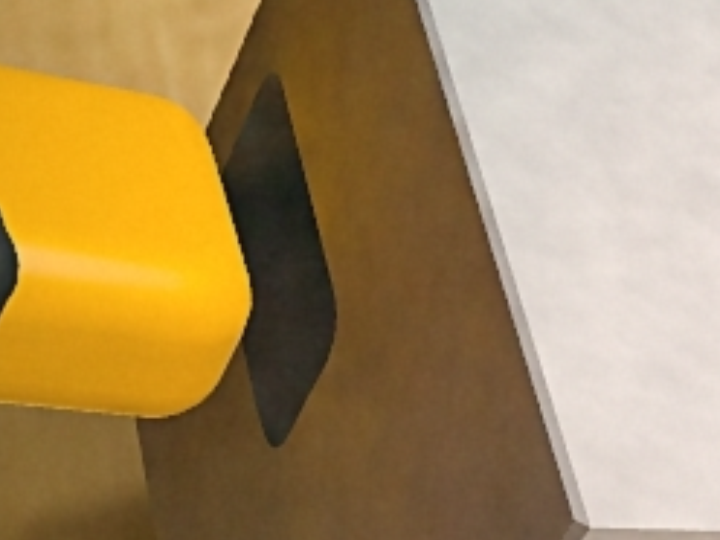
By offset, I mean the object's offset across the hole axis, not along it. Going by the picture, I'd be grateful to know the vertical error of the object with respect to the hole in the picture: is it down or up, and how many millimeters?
Down, 1 mm

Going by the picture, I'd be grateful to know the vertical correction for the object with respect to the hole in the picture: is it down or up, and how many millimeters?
Up, 1 mm

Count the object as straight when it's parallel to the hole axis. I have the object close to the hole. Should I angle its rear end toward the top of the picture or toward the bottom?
Bottom

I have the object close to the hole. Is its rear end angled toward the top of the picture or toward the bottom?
Top

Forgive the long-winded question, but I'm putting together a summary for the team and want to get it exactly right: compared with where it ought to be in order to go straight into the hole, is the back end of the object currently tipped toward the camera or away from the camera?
Toward

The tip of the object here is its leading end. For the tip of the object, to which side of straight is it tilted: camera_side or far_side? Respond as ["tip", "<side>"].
["tip", "far_side"]

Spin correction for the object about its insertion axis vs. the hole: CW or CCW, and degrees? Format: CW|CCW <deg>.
CW 7

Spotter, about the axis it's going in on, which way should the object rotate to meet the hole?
Clockwise

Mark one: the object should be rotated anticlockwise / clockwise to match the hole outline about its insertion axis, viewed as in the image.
clockwise
